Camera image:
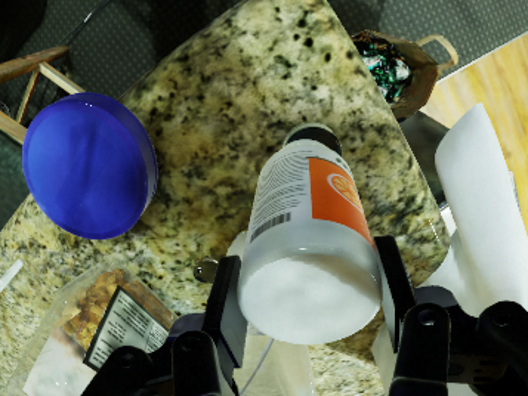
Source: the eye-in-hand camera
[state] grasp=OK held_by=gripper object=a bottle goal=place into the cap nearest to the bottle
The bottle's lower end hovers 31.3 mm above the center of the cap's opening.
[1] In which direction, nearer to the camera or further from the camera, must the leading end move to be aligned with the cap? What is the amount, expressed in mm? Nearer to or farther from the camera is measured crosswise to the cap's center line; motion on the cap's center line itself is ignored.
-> Further, 5.2 mm
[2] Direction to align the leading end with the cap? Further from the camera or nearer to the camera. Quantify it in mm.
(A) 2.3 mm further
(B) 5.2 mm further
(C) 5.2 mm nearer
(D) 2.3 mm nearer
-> B
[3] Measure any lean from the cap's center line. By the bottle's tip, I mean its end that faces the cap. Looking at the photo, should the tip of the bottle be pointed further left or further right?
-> It should be pointed further left.
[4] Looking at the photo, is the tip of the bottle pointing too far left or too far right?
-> It's pointing too far right.
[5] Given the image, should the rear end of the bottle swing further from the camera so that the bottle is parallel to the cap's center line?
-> No
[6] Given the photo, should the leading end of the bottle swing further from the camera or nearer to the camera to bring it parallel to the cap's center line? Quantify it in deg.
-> Further, 2°
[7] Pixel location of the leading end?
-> (305, 168)
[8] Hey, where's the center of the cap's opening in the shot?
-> (312, 155)
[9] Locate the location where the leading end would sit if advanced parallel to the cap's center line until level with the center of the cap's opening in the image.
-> (301, 150)
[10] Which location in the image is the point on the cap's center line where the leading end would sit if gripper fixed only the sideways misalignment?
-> (318, 173)
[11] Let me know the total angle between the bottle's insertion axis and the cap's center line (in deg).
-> 5°
